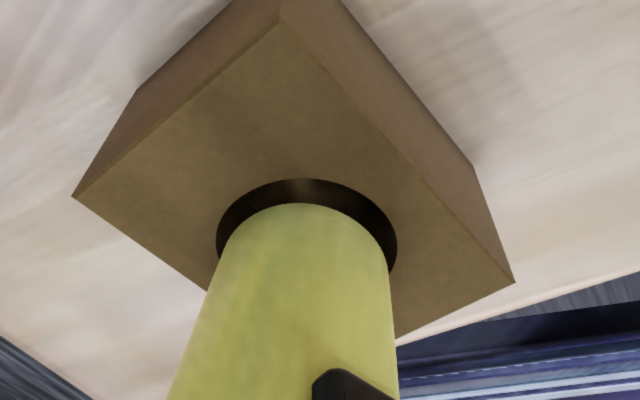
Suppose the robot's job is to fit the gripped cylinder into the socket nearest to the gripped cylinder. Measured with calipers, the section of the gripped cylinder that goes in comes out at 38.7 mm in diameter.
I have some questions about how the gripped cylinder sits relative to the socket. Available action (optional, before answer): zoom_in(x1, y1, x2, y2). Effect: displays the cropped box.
zoom_in(100, 10, 490, 400)
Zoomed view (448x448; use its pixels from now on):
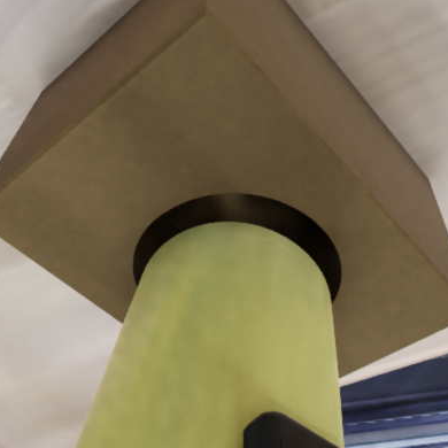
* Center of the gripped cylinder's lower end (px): (235, 304)
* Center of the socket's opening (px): (237, 276)
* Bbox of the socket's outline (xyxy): [133, 193, 341, 343]
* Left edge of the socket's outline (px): (132, 271)
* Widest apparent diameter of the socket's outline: 209 px
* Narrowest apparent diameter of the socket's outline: 149 px
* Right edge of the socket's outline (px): (341, 281)
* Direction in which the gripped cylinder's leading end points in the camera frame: [0.05, -0.48, 0.88]
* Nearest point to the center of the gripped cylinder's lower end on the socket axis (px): (236, 291)
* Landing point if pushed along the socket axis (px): (236, 289)
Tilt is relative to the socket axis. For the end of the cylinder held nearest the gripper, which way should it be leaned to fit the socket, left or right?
right
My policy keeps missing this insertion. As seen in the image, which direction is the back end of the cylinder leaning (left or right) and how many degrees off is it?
Left, 2.3 degrees
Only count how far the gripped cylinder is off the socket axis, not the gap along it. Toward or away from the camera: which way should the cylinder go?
Toward the camera
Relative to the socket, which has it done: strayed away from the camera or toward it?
away
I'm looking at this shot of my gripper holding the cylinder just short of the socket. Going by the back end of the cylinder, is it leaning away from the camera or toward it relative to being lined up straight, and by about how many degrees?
Toward the camera, 9.8°
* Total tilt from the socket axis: 10.1°
